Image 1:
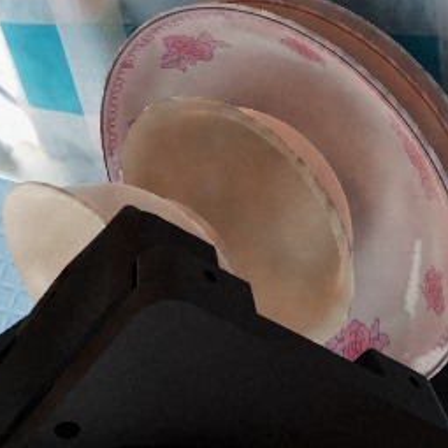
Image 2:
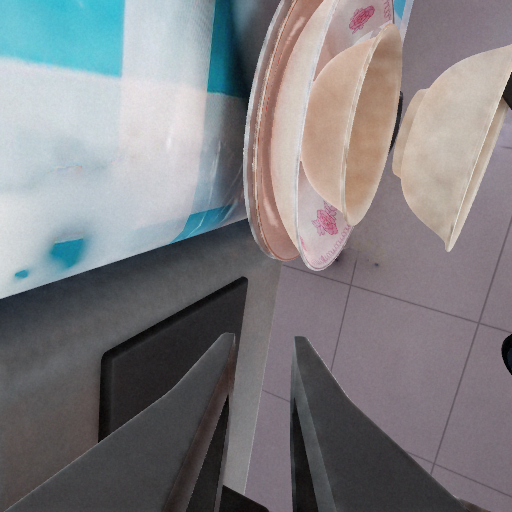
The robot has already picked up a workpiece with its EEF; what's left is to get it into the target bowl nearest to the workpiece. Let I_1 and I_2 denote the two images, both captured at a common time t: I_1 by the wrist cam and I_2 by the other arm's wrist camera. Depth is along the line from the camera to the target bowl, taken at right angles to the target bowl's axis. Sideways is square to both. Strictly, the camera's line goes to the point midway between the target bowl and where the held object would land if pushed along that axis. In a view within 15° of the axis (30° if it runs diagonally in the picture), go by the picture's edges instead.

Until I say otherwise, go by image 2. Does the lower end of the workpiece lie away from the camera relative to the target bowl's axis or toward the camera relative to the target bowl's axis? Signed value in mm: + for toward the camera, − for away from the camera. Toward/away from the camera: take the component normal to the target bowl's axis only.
1.3
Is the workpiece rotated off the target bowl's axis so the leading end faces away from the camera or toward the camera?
away
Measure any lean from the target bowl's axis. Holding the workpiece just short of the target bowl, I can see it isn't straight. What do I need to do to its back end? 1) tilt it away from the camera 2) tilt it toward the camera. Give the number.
1
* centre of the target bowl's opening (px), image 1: (225, 229)
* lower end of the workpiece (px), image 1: (191, 252)
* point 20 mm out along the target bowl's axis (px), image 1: (192, 256)
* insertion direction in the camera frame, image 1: [0.64, -0.46, 0.61]
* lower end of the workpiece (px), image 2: (408, 133)
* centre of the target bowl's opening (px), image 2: (375, 130)
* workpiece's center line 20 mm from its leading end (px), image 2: (443, 141)
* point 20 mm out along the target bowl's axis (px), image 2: (409, 135)
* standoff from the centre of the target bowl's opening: 19.2 mm
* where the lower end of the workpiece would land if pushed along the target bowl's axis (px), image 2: (375, 128)
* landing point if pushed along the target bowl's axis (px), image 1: (222, 226)
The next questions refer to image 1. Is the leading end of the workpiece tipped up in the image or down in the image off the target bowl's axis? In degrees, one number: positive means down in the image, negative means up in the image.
-1
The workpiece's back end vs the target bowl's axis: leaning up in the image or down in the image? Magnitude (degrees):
down, 1°
